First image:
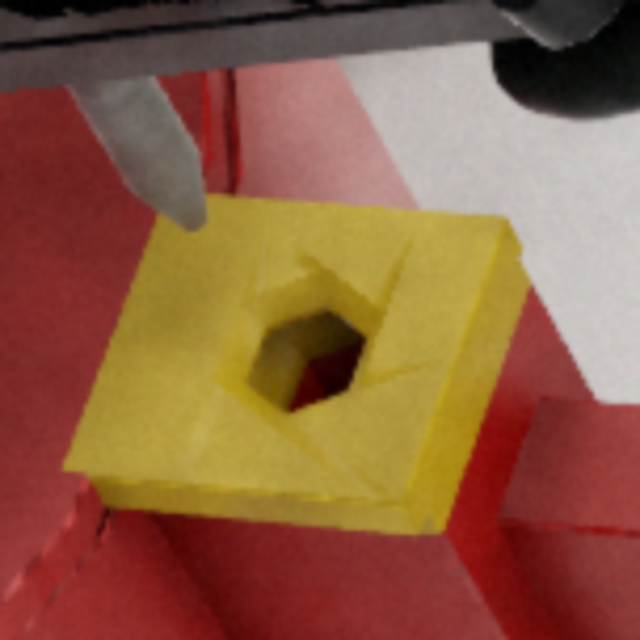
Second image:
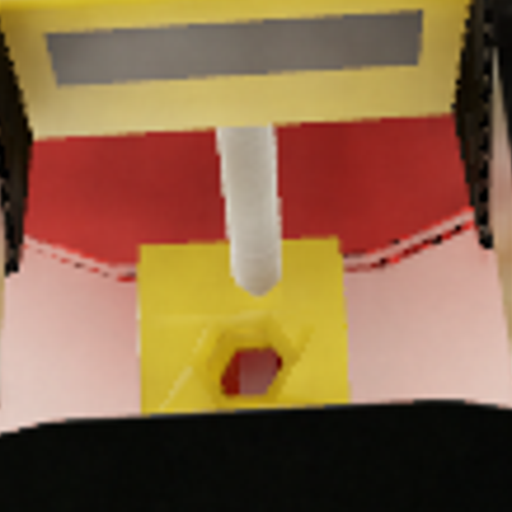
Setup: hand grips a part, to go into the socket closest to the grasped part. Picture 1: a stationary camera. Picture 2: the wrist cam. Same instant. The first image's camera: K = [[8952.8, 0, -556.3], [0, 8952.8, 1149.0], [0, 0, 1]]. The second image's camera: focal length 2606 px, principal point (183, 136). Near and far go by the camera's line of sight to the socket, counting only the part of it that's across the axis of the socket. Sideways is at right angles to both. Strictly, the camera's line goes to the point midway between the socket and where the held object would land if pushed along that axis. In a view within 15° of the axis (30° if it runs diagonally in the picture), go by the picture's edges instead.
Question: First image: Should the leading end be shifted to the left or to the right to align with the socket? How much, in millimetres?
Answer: Right, 1.3 mm
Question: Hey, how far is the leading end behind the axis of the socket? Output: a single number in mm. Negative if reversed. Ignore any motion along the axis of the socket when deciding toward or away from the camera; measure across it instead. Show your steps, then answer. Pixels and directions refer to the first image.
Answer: The first image: leading end at (195, 222), socket at (298, 346)
The second image: leading end at (259, 289), socket at (243, 358)
Let g be the gap along the axis, d the offset away from the first image's camera, and s the offset to the right in the first image
s ≈ -1.3 mm
In the first image it looks 8.1 mm out along the axis: 0.64 g + 0.76 d = 8.1
In the second image it looks 1.8 mm across the axis (right is positive): 0.76 d + 0.65 s = 1.8
Solving: g = 8.5 mm, d = 3.5 mm
Answer: 3.5
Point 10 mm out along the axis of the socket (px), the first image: (233, 237)
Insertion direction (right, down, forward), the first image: [0.40, 0.48, 0.78]
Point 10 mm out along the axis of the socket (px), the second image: (240, 322)
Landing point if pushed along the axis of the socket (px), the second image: (260, 321)
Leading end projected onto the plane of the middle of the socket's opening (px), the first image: (251, 315)
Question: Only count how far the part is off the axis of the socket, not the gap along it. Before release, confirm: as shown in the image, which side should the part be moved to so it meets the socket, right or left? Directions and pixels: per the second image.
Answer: Left
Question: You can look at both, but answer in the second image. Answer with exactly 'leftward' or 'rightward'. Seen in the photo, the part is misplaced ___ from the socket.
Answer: rightward
